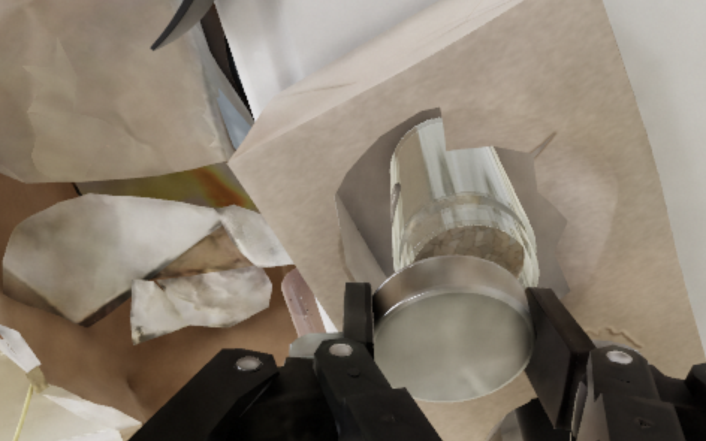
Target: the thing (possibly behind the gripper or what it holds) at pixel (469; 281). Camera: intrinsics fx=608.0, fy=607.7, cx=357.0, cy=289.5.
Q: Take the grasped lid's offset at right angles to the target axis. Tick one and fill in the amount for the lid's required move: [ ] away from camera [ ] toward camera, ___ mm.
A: Toward camera, 4.4 mm
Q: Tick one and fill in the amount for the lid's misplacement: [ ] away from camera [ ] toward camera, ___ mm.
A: Away from camera, 4.4 mm
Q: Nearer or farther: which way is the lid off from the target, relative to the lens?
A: Farther
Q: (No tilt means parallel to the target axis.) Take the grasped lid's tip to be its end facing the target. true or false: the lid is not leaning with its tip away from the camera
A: true
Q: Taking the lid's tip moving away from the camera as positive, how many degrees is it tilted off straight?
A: -9.3°
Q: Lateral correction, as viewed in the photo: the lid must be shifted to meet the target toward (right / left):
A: Right
